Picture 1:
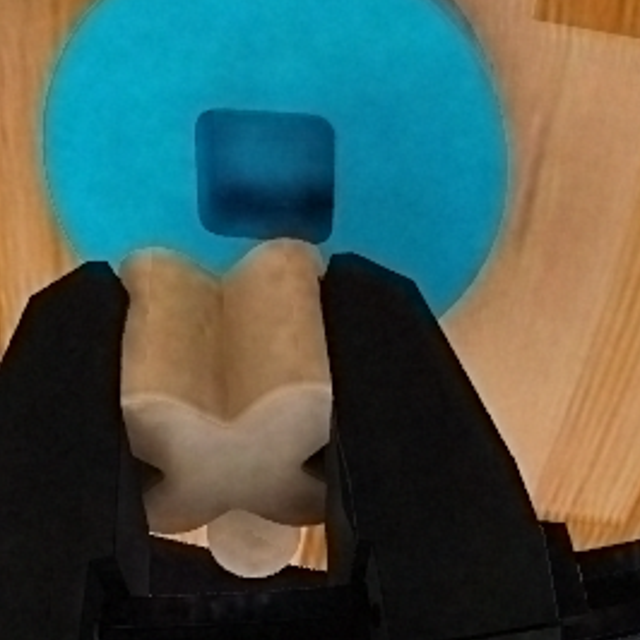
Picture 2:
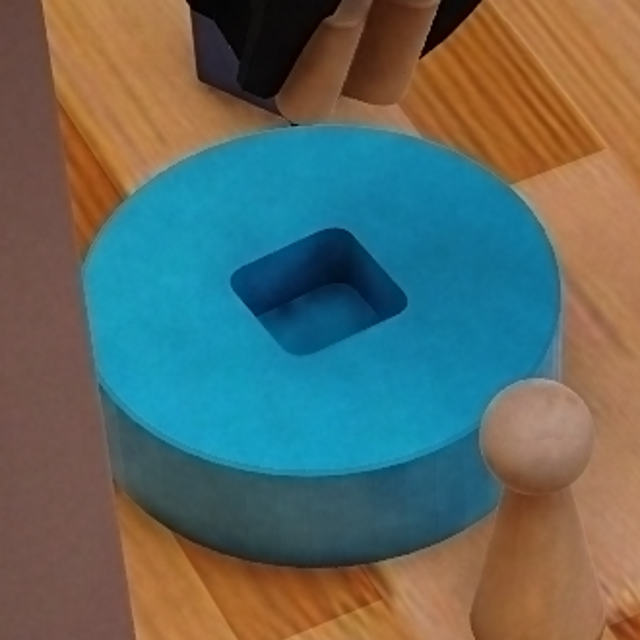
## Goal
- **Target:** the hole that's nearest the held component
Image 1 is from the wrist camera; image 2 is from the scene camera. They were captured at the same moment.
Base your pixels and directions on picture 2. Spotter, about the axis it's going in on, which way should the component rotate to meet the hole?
Clockwise
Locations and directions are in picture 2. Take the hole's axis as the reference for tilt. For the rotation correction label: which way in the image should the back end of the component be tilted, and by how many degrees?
Left, 17°
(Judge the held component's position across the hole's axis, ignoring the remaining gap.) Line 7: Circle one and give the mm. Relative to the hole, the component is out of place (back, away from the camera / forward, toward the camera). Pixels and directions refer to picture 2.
Back, away from the camera, 4.9 mm
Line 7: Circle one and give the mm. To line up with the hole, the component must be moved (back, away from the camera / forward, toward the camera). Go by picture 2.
Forward, toward the camera, 4.9 mm
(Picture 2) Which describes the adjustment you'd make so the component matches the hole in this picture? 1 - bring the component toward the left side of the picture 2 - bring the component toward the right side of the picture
1
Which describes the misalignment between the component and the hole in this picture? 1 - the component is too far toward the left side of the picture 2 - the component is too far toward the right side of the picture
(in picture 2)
2
